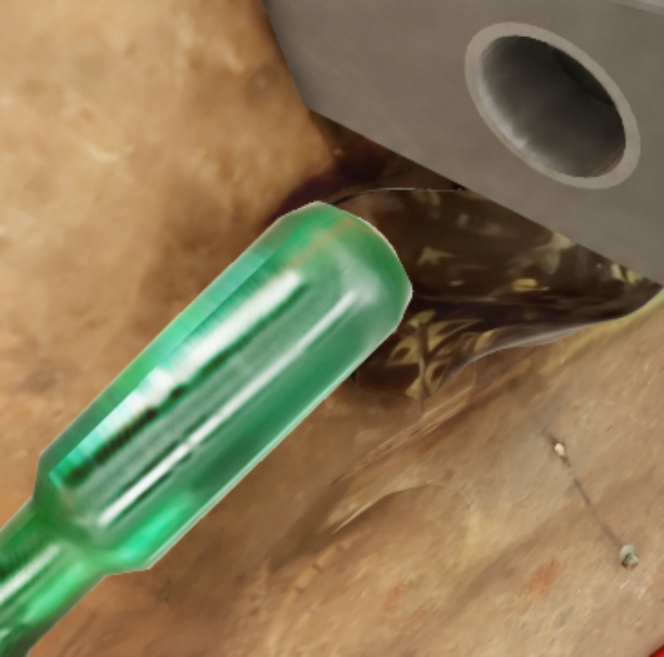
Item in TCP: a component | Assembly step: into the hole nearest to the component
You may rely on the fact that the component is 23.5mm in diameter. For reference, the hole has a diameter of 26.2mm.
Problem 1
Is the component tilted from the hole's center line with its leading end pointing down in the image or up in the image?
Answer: up
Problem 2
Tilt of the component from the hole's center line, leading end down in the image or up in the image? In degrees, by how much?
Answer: up, 2°
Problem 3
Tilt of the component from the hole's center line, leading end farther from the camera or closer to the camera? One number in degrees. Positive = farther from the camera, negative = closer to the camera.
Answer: -1
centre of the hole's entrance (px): (545, 109)
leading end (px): (374, 237)
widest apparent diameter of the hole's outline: 178 px
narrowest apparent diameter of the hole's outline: 104 px
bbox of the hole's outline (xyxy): [475, 36, 625, 177]
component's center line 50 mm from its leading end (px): (131, 475)
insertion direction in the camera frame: [0.75, -0.66, 0.05]
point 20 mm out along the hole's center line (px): (448, 197)
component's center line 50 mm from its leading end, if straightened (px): (121, 465)
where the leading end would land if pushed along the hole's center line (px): (531, 96)
